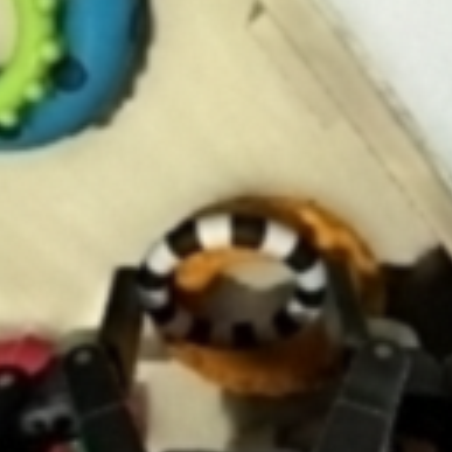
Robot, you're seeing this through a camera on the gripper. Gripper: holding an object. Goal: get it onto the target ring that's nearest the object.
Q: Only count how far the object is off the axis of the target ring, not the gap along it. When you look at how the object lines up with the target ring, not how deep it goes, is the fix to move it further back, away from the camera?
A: Yes

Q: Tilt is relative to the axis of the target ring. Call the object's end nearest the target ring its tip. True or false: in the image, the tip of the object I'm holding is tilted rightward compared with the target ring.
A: False

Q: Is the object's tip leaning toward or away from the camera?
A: It's leaning toward the camera.

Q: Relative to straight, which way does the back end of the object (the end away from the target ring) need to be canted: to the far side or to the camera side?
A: Camera side

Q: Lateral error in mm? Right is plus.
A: -12 mm

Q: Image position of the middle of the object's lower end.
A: [230, 277]

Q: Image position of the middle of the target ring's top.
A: [260, 322]

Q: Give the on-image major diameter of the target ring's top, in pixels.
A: 216 px

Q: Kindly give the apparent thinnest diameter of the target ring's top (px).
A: 165 px

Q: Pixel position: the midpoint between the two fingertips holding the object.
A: [231, 278]

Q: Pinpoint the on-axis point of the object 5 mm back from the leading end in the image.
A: [230, 288]

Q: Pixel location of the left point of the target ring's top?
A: [154, 309]

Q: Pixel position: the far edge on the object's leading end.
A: [224, 330]

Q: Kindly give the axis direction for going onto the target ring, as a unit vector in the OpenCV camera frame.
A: [0.16, -0.54, 0.83]

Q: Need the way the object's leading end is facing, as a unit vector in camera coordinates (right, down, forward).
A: [0.04, -0.70, 0.72]

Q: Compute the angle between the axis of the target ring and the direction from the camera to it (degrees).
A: 41°

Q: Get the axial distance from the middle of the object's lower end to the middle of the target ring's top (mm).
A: 8 mm

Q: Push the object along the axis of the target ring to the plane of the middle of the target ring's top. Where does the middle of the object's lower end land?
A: [232, 263]
